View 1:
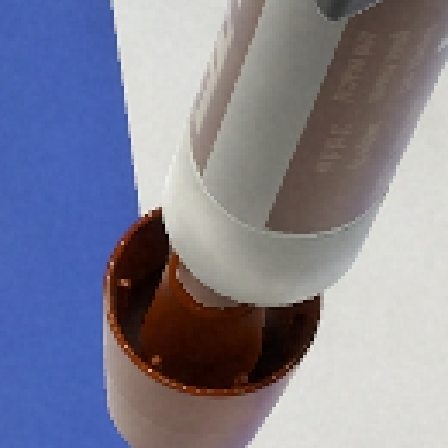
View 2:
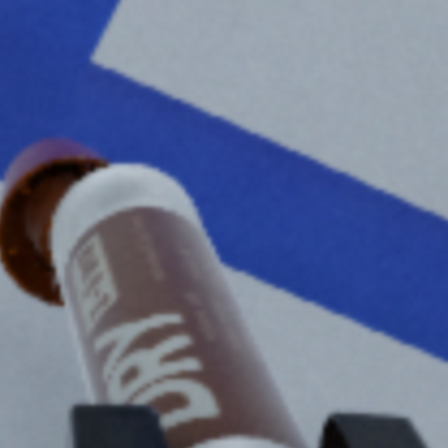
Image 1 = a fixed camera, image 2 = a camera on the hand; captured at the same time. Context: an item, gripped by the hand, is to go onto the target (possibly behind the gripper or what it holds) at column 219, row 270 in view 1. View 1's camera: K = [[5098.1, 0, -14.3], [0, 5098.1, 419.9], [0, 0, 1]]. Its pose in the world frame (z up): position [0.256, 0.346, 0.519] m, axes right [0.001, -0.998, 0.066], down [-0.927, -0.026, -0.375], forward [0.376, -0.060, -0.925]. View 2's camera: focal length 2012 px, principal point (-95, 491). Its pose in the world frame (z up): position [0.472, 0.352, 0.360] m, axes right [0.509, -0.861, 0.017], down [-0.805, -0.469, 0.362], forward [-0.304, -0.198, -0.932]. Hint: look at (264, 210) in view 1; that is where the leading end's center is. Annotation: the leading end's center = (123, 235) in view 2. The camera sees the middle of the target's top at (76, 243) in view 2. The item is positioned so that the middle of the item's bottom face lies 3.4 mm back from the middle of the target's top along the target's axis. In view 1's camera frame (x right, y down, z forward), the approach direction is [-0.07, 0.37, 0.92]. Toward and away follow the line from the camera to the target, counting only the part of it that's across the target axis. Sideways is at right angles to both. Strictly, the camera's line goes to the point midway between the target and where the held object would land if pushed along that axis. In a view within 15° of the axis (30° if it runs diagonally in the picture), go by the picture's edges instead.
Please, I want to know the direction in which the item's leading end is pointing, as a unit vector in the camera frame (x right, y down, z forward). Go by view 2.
[-0.01, -0.42, 0.91]

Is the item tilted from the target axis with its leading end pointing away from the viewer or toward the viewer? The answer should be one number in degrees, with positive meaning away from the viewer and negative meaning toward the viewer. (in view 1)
2.7

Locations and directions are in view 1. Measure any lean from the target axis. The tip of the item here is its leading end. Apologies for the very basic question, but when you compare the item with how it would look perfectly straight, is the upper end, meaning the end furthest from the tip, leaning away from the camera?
No

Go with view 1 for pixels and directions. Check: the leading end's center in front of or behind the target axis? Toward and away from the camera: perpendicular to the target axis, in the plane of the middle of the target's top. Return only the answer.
behind

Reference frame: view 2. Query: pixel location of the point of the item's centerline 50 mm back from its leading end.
(180, 392)

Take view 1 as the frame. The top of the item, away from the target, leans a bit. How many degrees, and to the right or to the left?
2.4° to the right

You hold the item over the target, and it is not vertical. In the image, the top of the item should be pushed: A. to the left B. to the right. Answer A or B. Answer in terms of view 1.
A

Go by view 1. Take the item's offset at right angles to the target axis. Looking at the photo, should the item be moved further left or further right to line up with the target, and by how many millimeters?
Further left, 2.3 mm

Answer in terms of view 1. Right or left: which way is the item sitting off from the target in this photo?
right

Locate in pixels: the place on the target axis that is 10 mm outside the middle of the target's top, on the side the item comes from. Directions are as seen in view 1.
(232, 222)

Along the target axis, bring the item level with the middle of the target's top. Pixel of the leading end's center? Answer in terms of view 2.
(120, 228)

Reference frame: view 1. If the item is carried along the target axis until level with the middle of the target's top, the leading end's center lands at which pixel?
(260, 226)

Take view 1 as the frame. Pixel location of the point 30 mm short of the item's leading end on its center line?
(319, 75)

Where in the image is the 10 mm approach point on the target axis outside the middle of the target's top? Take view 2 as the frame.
(85, 264)

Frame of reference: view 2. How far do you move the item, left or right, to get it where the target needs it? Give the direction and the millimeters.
5.5 mm left

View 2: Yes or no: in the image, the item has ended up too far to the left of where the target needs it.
No
